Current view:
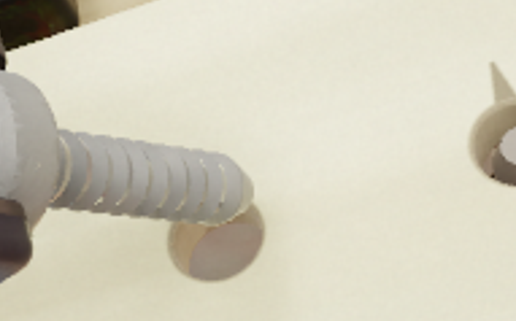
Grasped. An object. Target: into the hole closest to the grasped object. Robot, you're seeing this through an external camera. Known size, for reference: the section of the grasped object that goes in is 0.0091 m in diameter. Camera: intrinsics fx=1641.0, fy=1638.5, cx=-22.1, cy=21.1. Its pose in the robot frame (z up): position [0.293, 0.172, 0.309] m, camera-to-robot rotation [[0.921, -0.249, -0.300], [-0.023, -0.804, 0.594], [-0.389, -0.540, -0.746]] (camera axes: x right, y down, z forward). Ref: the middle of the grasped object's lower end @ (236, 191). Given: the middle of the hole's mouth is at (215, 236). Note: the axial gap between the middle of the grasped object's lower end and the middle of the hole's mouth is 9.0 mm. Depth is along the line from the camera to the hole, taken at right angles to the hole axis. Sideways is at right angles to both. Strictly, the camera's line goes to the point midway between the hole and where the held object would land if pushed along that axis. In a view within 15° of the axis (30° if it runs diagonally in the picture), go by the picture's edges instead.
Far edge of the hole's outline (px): (194, 201)
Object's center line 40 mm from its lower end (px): (8, 162)
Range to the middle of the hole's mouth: 21.8 cm
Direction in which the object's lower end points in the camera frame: [0.73, 0.15, 0.67]
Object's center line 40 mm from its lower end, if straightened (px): (134, 19)
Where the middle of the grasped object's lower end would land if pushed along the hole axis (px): (255, 223)
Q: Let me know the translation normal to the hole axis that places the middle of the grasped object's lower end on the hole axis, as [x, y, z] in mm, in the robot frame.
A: [-5.4, -0.5, 0.0]
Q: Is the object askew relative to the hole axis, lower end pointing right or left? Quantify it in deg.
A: Right, 30°
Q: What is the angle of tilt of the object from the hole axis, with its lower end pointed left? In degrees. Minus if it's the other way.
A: -30
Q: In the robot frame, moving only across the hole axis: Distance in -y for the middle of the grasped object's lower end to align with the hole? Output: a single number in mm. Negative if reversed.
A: +0.5
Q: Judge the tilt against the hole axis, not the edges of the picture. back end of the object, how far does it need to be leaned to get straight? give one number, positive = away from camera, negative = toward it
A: +6°
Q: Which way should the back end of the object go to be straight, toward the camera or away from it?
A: Away from the camera, by 6°.
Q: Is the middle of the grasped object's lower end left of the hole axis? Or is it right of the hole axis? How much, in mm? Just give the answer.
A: Right, 5.2 mm
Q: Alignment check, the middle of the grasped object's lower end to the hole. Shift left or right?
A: Left
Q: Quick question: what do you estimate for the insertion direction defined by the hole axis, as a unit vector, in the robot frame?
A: [0.00, 0.00, -1.00]
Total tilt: 30°
